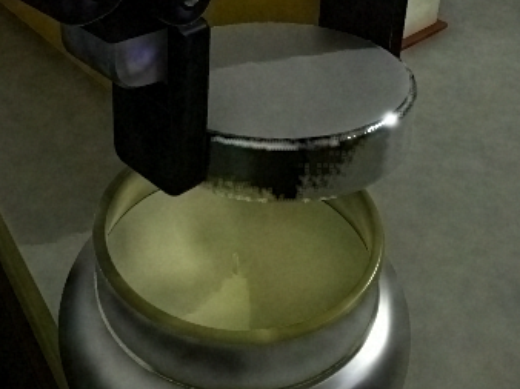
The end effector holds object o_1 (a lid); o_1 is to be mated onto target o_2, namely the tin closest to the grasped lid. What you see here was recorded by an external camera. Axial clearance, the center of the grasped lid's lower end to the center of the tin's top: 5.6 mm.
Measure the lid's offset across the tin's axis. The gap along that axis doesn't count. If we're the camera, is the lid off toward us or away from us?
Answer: away from us
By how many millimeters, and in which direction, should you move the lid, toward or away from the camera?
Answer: 25.8 mm toward the camera
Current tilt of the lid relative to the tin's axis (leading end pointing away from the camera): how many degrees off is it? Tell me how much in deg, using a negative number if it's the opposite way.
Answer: -7
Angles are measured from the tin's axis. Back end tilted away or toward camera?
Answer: away
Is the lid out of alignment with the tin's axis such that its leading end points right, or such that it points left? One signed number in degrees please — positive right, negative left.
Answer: 2
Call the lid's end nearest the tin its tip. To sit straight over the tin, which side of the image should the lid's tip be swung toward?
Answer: Left
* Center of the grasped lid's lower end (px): (272, 123)
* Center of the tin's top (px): (238, 216)
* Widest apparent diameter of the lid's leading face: 274 px
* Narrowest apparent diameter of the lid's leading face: 136 px
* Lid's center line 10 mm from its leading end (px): (273, 85)
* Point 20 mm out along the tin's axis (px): (242, 141)
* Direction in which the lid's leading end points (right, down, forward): [0.01, 0.92, 0.39]
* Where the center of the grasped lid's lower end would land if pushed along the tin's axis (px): (271, 142)
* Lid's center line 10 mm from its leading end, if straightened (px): (275, 88)
